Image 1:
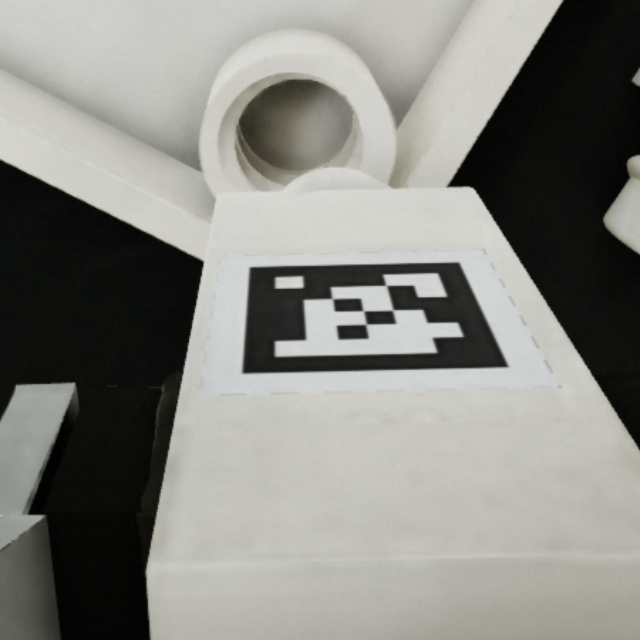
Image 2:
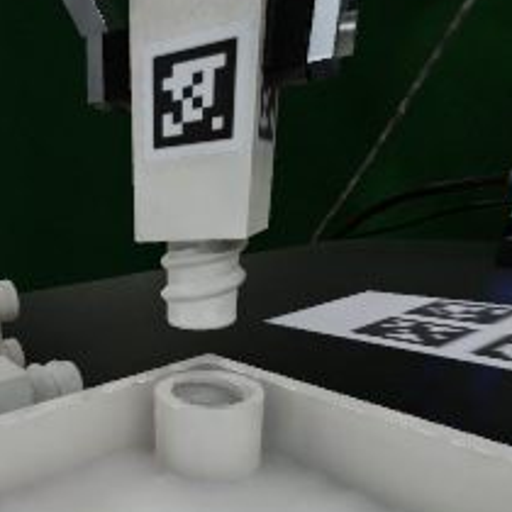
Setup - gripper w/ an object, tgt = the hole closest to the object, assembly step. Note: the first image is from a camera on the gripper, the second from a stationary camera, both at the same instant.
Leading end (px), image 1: (333, 230)
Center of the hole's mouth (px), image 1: (292, 143)
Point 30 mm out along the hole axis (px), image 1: (298, 205)
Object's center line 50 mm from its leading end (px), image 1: (365, 420)
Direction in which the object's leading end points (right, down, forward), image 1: [-0.01, -0.25, 0.97]
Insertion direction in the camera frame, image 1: [-0.02, -0.25, 0.97]
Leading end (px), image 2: (201, 322)
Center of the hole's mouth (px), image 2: (209, 389)
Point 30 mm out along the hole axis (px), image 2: (212, 291)
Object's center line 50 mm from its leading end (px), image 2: (206, 139)
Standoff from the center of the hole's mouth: 19 mm
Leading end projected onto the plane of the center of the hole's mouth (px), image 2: (199, 378)
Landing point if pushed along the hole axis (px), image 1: (326, 189)
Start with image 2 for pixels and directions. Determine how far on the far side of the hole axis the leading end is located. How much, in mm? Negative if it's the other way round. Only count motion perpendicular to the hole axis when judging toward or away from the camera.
9
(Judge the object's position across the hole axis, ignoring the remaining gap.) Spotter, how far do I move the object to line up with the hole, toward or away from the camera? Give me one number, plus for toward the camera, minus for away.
+9 mm
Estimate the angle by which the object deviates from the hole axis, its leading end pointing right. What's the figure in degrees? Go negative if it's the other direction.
0
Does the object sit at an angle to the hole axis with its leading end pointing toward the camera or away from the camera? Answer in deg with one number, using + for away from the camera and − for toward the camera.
0
